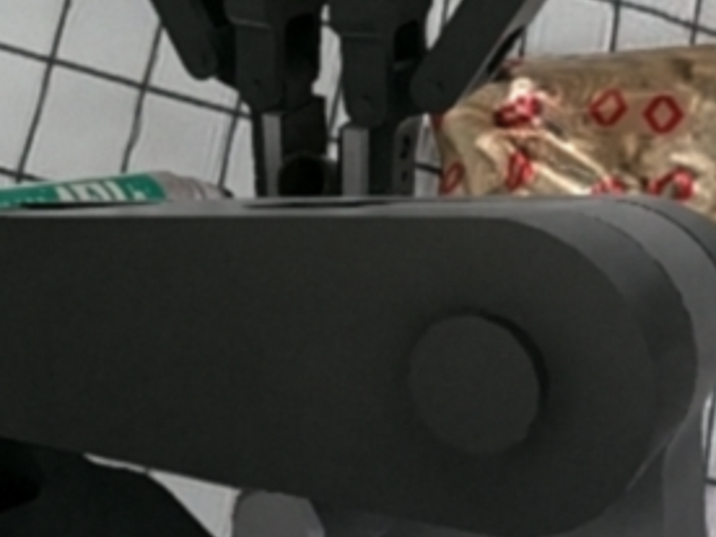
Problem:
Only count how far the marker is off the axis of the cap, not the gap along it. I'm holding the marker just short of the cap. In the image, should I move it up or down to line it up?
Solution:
up
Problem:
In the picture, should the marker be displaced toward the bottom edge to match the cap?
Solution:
No
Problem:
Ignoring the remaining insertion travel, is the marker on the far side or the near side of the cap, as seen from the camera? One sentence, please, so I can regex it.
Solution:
It is on the far side.
